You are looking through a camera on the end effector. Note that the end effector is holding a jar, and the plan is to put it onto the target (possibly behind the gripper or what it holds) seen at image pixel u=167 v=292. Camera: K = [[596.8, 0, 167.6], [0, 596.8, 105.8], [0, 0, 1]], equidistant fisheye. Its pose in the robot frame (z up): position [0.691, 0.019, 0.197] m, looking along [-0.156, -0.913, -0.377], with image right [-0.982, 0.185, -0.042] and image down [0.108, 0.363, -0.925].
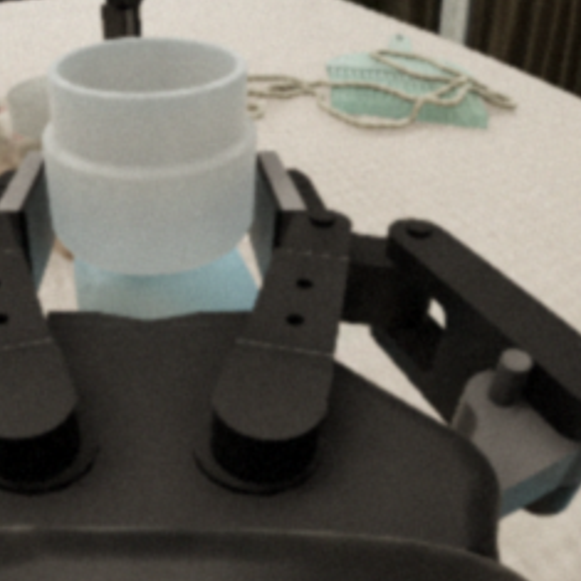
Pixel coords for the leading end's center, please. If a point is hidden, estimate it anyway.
[152, 217]

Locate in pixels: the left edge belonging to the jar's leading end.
[54, 220]

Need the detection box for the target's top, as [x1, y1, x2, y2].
[73, 233, 281, 366]

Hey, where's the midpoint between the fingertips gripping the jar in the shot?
[152, 192]

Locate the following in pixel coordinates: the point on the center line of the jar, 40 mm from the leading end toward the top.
[146, 65]

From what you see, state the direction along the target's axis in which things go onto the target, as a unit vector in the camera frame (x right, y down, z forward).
[0.04, 0.93, 0.38]

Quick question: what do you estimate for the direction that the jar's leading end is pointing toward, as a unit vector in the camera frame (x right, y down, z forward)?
[0.02, 0.93, 0.36]

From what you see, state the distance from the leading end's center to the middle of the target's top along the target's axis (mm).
27.8 mm

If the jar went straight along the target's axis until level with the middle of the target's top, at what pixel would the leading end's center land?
[158, 300]

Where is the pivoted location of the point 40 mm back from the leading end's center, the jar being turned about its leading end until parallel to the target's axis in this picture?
[143, 66]

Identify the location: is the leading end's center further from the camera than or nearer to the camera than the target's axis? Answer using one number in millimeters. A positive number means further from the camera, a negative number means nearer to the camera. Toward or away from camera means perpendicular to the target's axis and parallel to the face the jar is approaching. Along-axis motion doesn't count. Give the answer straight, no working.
-3.2

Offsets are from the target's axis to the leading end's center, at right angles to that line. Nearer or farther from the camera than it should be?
nearer

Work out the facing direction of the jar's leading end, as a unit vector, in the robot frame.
[0.02, 0.01, -1.00]

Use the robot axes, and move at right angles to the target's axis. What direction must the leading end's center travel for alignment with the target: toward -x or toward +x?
-x

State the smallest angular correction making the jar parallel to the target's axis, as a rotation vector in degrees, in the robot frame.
[-1, 1, 0]

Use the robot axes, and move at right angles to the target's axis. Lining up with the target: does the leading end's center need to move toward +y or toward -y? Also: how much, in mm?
-y, 2.8 mm

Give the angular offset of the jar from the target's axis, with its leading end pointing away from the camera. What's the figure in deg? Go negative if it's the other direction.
-1

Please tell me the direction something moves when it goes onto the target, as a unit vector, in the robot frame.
[0.00, 0.00, -1.00]

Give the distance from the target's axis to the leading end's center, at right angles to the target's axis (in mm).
4.2 mm
